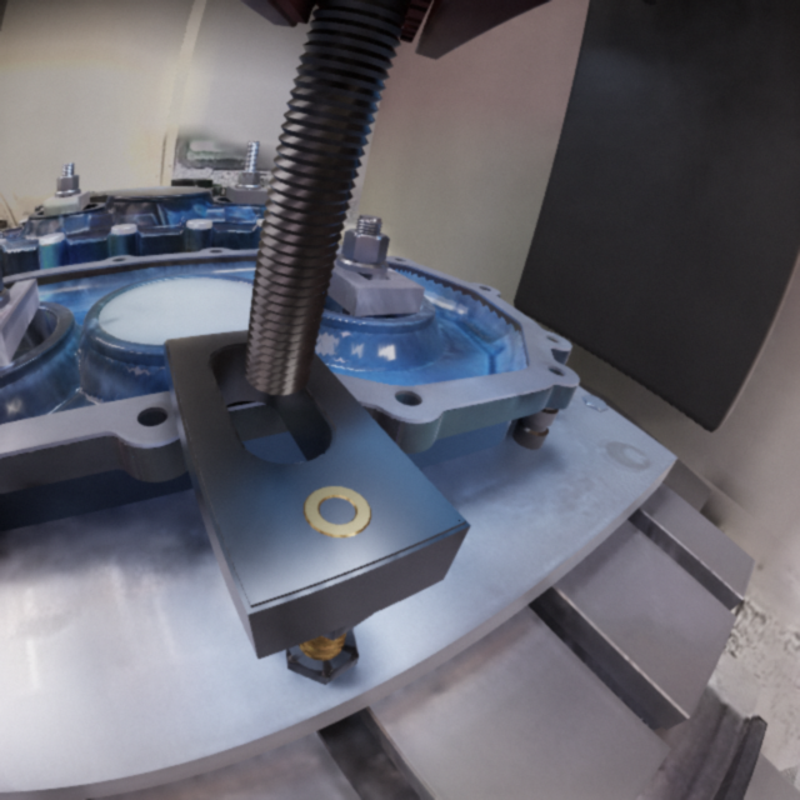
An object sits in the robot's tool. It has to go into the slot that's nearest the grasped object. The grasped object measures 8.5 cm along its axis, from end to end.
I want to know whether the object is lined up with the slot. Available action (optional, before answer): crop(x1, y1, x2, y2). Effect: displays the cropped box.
crop(40, 70, 490, 520)
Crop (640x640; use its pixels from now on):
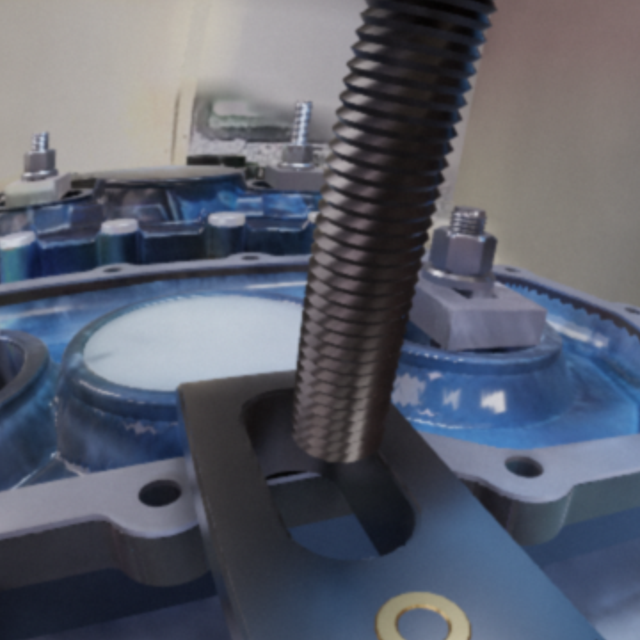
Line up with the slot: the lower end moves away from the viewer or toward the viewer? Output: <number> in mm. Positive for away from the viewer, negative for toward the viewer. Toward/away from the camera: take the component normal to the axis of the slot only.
-1.3
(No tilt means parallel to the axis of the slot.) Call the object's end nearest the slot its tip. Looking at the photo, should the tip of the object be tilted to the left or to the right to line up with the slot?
To the right.
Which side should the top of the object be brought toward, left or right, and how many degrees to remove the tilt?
Left, 4°
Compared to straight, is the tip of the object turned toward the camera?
No
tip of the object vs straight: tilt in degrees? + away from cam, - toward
+10°
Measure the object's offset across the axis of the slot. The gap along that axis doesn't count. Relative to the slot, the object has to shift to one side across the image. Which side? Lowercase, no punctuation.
left
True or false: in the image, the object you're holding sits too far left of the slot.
False
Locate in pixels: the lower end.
(337, 430)
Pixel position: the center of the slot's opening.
(319, 458)
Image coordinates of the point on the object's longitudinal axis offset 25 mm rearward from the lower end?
(360, 288)
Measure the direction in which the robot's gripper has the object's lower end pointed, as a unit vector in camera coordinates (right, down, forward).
[-0.30, 0.72, 0.63]
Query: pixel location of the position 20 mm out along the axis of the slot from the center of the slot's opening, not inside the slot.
(323, 340)
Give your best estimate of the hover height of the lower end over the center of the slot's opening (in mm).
4.5
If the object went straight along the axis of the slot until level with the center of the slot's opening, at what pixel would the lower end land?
(336, 454)
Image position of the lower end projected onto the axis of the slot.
(319, 433)
